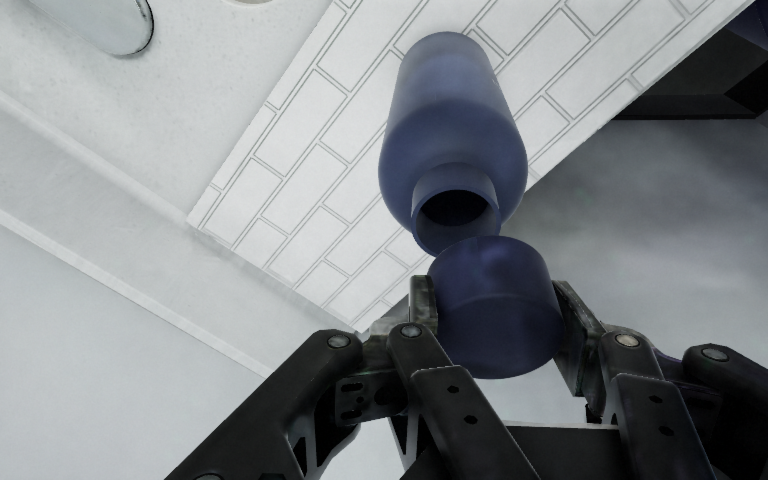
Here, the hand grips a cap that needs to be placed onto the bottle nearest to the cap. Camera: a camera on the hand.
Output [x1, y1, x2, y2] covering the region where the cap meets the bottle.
[330, 160, 560, 390]
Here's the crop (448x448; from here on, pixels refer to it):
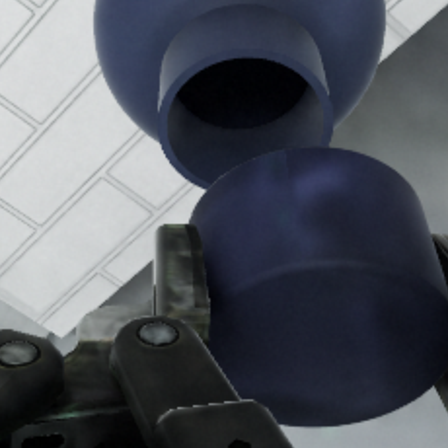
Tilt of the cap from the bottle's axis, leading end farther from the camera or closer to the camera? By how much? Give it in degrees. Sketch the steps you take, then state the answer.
Leading end at (302, 233)
20 mm back along its center line: (317, 318)
If it were straight, that would be at (314, 308)
The difference has a component of 10.8 px farther from the camera
At about 4.48 px/mm, that's 10.8 / 4.48 = 2.4 mm
Its rear end leans asin(2.4 / 20) = 7° that way, so its leading end points closer to the camera
Final answer: closer, 7°
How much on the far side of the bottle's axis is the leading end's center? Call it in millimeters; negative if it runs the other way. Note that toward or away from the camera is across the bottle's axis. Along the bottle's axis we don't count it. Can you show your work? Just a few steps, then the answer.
Leading end at (302, 233), bottle at (244, 127)
Gap along the axis ≈ 31.2 mm
Pushed straight on, it lands at (289, 140)
Its miss has a component of 18.8 px farther from the camera
Scale that way ≈ 4.03 px/mm
Offset = 18.8 / 4.03 = 4.7 mm
Final answer: 4.7
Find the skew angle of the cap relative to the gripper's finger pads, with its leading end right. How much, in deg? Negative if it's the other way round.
0
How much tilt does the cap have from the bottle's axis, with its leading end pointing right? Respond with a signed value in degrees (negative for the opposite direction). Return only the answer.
-1
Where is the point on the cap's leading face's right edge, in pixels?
(423, 220)
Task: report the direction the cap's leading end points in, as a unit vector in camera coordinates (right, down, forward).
[0.04, -0.65, 0.76]
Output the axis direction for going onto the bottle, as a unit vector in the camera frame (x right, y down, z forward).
[0.08, -0.55, 0.83]
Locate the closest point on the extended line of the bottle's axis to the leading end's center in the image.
(251, 217)
